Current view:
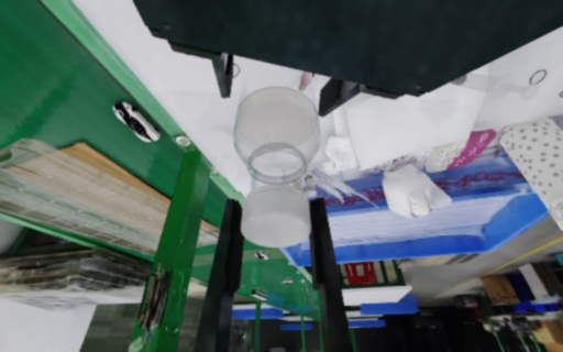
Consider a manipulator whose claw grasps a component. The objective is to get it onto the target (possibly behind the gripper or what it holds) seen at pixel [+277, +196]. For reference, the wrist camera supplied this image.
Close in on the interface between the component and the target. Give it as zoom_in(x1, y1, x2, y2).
zoom_in(210, 140, 320, 250)
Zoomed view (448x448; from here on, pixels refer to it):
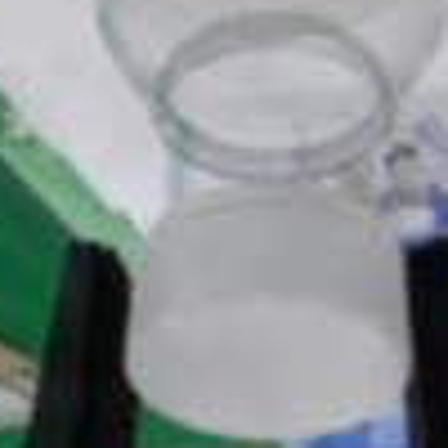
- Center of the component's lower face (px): (270, 265)
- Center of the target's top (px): (274, 233)
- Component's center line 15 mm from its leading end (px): (268, 356)
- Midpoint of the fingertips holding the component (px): (269, 284)
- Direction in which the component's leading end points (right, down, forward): [0.00, -0.74, 0.68]
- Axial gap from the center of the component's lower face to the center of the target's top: 5.4 mm
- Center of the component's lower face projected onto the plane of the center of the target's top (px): (270, 233)
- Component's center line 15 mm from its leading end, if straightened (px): (270, 363)
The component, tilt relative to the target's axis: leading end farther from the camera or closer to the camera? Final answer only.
Farther
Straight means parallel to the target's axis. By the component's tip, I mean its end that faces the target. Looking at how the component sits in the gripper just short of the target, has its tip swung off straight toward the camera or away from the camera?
Its tip has swung 8.0° away from the camera.
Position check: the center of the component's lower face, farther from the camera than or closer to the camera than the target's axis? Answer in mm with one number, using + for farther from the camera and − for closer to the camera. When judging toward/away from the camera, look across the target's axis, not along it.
-0.1
